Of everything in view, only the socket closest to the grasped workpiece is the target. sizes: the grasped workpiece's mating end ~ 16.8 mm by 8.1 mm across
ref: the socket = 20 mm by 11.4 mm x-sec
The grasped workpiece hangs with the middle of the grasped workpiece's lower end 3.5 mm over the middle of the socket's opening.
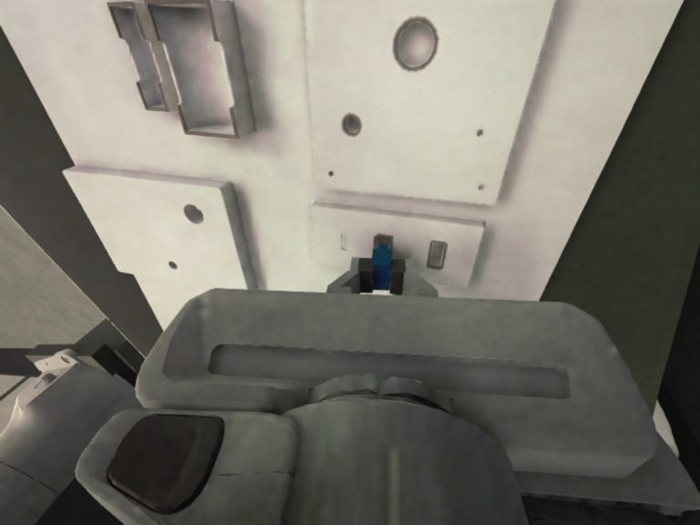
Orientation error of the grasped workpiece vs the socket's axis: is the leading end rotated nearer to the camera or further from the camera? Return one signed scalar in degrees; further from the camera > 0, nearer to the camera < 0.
+2
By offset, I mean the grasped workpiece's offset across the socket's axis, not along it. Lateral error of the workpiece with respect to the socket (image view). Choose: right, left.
Right
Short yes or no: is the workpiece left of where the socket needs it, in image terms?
No
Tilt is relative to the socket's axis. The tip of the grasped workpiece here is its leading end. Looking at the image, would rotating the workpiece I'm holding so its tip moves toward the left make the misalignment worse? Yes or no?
Yes
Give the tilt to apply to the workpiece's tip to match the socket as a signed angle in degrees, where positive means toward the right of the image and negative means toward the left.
+10°
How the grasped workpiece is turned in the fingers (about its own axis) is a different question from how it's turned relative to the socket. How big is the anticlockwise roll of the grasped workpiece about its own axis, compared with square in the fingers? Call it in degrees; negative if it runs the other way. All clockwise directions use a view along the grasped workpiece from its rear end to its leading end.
+2
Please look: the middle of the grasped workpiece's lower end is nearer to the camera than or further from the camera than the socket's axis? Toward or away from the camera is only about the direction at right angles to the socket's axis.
Further
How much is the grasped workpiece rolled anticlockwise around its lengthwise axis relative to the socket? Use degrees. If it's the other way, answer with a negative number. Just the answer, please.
+3
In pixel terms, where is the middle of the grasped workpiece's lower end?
(382,254)
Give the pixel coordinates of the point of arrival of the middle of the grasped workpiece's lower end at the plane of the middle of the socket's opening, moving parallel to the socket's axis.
(383,251)
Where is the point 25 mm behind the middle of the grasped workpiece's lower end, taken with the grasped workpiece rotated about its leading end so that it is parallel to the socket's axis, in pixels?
(374,276)
